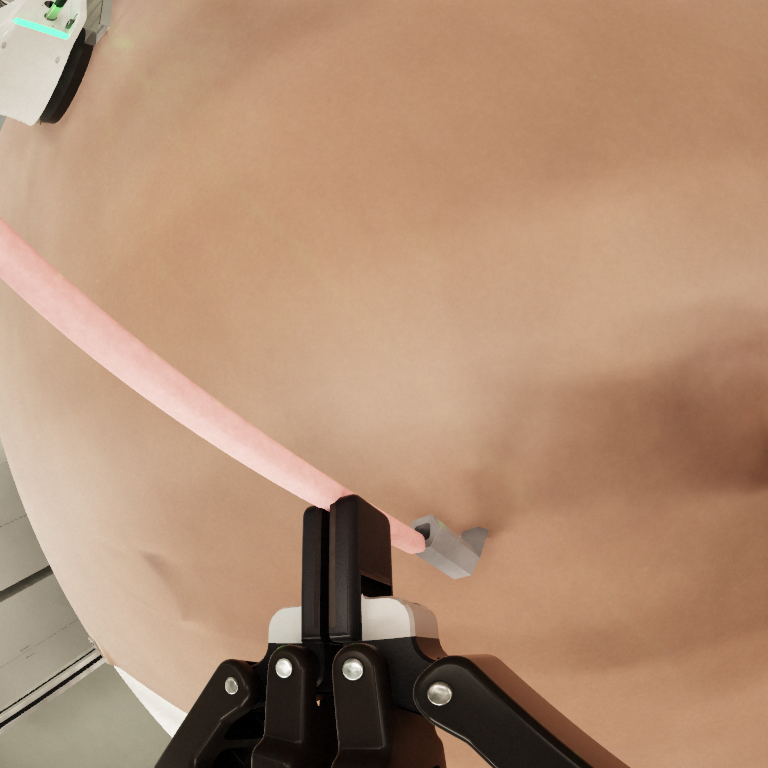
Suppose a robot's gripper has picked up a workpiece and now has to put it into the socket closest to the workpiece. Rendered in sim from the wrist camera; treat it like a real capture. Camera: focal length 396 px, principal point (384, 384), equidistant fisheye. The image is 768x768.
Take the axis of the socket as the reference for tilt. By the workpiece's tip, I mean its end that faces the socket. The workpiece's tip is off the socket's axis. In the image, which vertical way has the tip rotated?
Up
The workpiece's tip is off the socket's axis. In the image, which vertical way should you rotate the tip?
Down
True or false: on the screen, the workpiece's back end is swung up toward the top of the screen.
False
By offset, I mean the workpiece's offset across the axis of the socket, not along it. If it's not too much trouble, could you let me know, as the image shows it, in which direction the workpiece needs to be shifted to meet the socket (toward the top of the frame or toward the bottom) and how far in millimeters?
Toward the top of the frame, 5 mm
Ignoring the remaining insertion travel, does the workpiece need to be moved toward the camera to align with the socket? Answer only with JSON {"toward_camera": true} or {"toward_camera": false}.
{"toward_camera": false}
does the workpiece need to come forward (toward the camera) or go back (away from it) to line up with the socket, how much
back, 4 mm
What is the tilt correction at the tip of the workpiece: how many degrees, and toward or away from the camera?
19° toward the camera
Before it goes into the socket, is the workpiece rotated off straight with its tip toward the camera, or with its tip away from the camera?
It's rotated with its tip away from the camera.
